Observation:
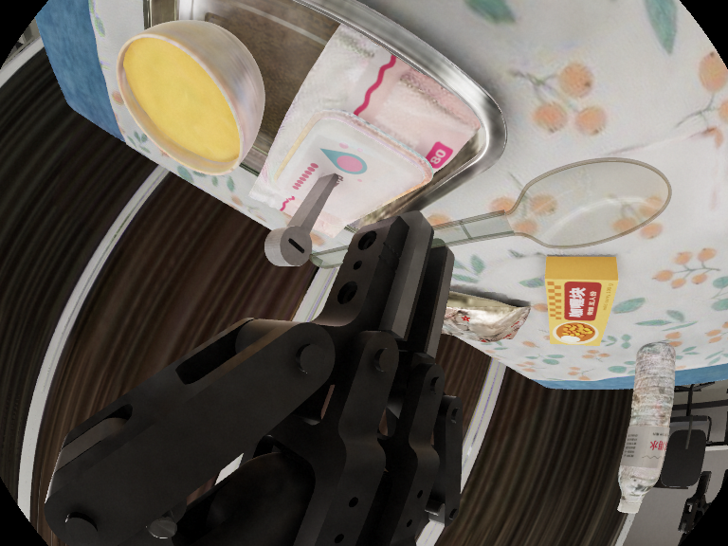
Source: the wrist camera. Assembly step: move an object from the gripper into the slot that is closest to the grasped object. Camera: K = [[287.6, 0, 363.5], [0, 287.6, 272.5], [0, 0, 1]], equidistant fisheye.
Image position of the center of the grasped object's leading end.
(313, 262)

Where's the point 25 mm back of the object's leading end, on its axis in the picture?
(351, 253)

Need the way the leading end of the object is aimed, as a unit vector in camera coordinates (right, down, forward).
[-0.72, 0.11, 0.69]

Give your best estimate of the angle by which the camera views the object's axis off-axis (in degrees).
37

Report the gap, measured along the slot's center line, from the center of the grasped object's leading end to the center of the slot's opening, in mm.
15.8

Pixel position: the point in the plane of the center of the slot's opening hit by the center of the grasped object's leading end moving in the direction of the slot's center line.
(293, 262)

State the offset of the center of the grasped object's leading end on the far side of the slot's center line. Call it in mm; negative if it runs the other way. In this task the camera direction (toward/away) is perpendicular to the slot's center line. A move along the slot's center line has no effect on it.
-2.3

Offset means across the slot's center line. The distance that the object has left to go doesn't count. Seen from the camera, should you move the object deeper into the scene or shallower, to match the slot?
Deeper

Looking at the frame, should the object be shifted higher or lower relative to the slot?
Higher

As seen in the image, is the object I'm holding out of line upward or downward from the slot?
downward

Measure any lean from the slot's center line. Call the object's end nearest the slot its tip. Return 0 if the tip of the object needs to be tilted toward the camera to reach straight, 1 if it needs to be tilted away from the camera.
0

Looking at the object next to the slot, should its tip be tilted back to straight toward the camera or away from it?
Its tip should be tilted back toward the camera.

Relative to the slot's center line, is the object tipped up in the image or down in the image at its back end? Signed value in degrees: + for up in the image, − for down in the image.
8

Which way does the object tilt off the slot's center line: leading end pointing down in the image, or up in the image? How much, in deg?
8° down

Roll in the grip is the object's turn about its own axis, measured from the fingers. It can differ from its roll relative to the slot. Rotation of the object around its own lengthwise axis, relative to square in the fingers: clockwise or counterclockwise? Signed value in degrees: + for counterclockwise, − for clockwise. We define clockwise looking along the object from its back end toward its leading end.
-2
